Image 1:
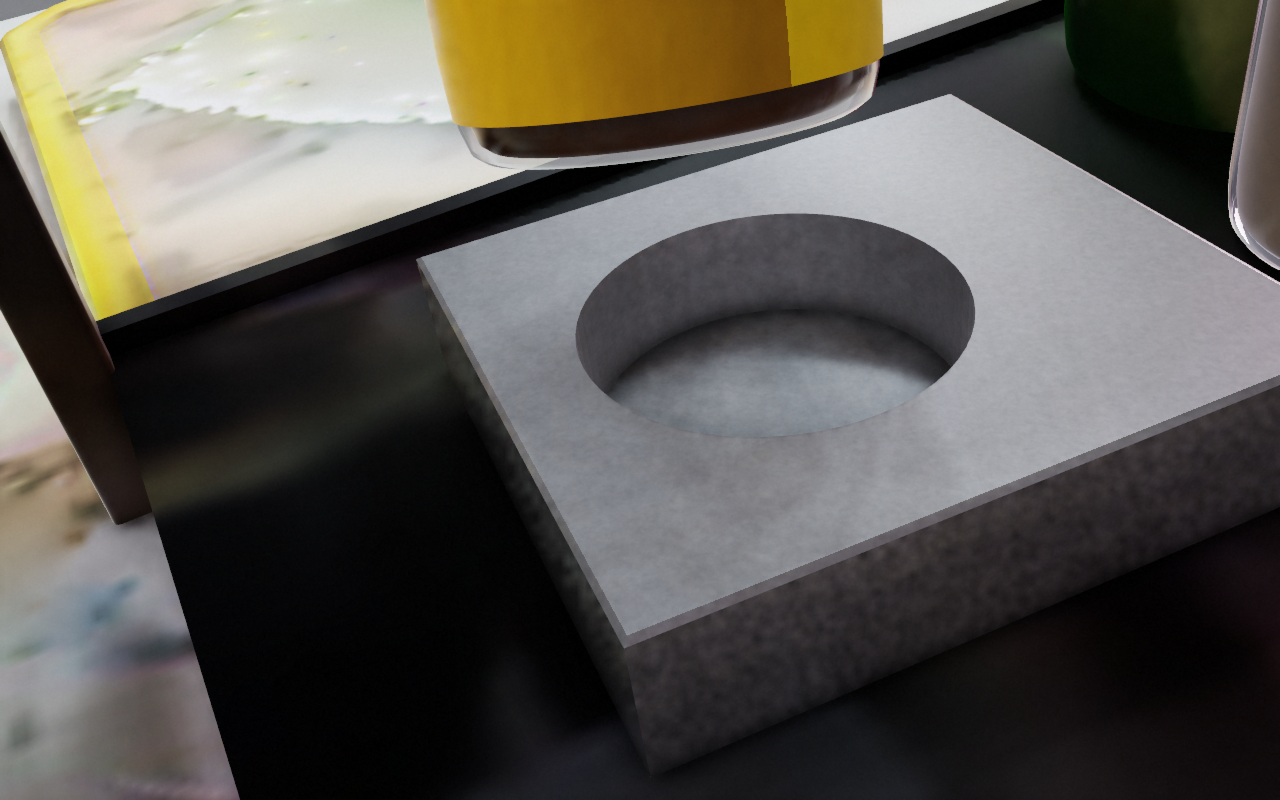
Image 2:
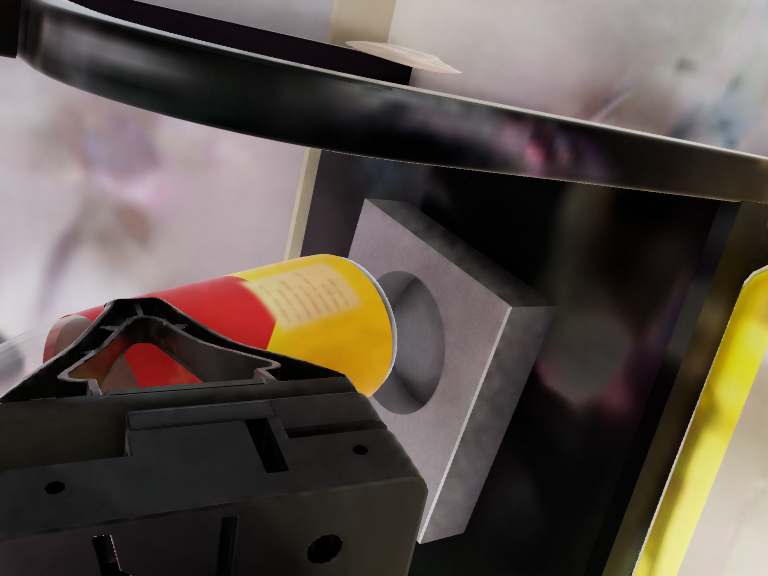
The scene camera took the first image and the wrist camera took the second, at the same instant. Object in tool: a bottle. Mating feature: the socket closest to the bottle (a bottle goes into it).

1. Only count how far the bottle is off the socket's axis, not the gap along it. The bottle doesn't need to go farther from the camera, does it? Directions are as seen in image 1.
Yes, it does.
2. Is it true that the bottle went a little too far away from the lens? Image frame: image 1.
No
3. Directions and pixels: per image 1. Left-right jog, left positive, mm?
-11 mm
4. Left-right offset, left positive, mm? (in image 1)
11 mm
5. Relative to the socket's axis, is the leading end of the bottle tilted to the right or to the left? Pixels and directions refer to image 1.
Right
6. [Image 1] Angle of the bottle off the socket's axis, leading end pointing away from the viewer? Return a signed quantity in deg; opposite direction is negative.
-17
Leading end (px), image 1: [671, 129]
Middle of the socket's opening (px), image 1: [770, 311]
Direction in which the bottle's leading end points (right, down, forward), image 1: [0.15, 0.93, 0.34]
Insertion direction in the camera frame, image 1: [0.13, 0.79, 0.60]
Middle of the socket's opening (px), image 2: [397, 342]
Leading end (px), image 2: [344, 325]
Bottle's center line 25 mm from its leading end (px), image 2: [292, 343]
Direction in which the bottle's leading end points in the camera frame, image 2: [0.64, -0.20, 0.74]
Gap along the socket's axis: 29 mm
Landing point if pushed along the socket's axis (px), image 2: [409, 323]
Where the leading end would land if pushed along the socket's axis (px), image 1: [695, 323]
